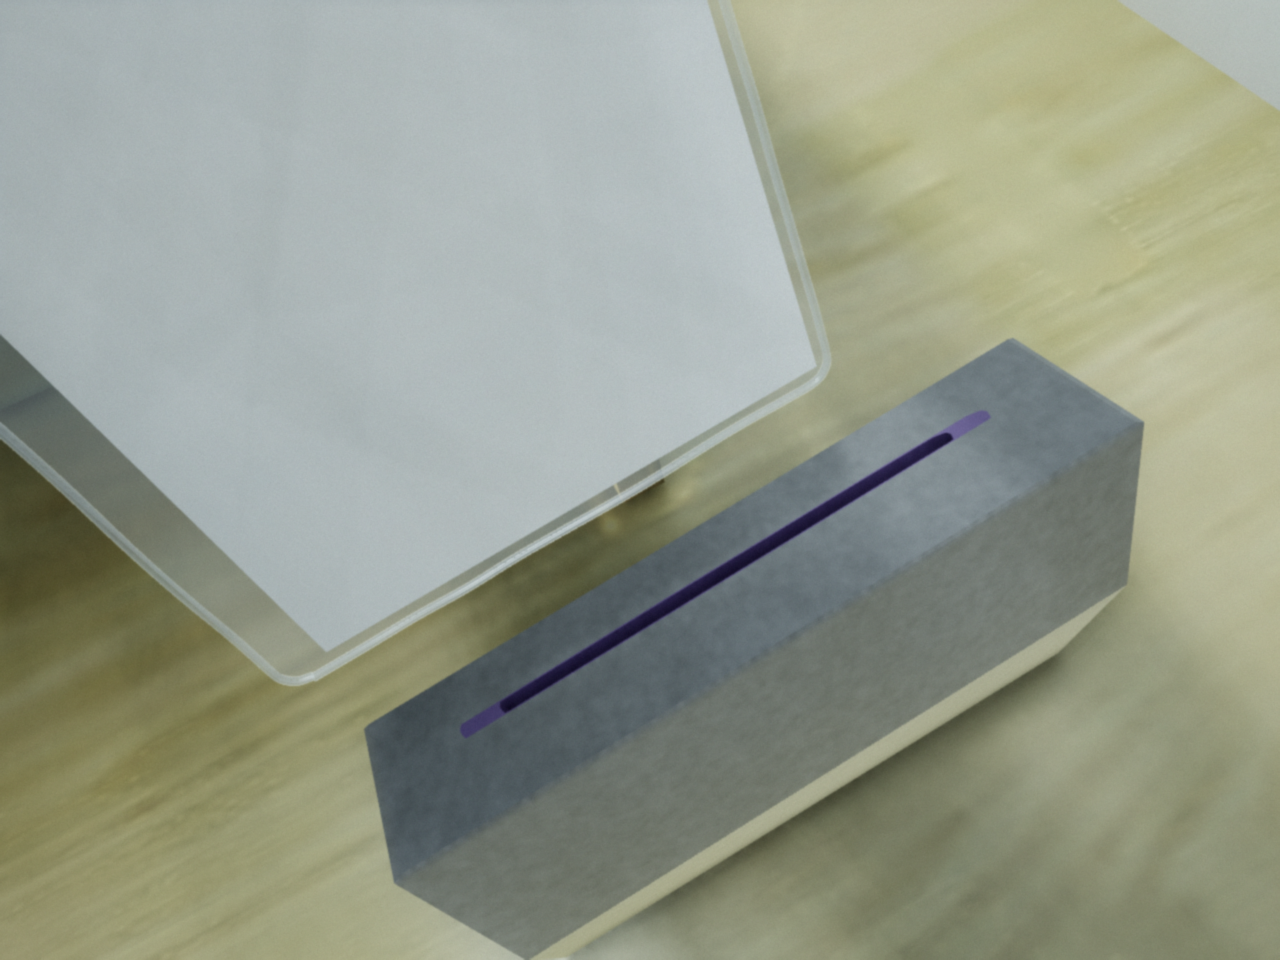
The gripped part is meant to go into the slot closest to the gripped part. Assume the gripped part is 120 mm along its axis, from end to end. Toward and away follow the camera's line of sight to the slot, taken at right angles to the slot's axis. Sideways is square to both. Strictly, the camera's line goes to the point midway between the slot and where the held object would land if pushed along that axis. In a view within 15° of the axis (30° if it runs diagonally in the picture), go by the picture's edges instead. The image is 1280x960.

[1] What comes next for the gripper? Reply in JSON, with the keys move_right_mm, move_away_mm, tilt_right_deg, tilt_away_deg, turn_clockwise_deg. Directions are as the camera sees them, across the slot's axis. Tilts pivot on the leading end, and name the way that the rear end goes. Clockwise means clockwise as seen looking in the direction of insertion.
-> {"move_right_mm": 15.7, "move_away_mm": 3.9, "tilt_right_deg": 0, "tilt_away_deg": -6, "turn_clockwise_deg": 0}
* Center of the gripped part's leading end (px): (572, 531)
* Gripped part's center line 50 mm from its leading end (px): (322, 137)
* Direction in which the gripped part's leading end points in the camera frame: [0.37, 0.70, 0.62]
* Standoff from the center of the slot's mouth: 25.8 mm
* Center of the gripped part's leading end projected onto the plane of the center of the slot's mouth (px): (644, 641)
